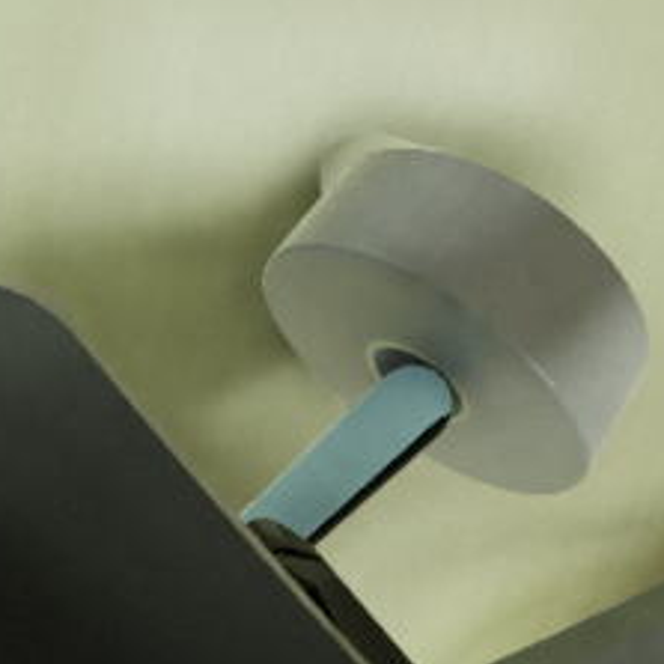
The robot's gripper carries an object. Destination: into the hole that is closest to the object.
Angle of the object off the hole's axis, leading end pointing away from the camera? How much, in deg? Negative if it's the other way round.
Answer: 2
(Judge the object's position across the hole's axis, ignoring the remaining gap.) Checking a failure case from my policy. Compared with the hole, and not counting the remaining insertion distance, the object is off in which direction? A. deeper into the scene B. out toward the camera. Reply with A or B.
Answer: B
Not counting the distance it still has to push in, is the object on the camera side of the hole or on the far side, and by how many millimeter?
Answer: On the camera side, 9.3 mm.
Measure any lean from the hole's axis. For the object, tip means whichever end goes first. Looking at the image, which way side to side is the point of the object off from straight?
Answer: Right
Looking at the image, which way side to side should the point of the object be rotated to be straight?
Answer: Left
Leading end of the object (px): (439, 381)
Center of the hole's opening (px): (417, 383)
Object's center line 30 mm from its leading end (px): (307, 496)
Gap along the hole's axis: 1.1 mm
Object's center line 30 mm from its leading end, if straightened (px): (339, 526)
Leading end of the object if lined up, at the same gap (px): (413, 388)
